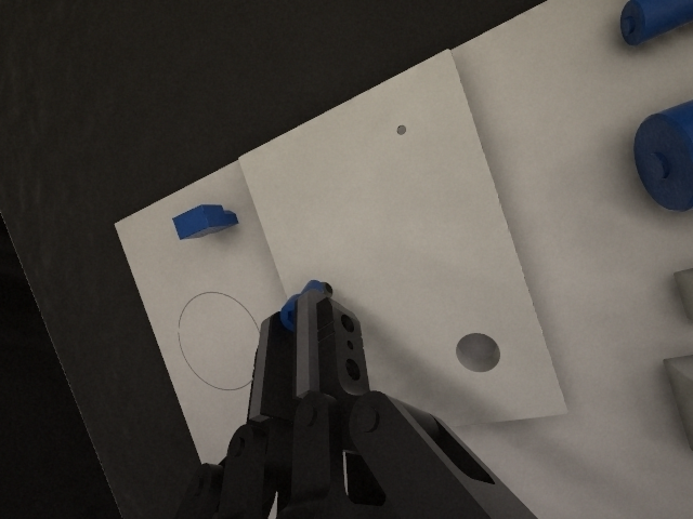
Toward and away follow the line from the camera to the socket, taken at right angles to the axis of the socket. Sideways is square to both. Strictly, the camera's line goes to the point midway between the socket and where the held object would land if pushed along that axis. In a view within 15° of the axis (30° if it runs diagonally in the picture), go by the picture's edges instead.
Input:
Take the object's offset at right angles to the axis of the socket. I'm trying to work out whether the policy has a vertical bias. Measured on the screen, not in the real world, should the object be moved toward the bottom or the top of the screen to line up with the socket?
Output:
Bottom

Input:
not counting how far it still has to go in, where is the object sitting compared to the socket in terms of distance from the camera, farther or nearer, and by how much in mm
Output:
nearer, 3.6 mm

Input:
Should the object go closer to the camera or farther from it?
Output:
Farther
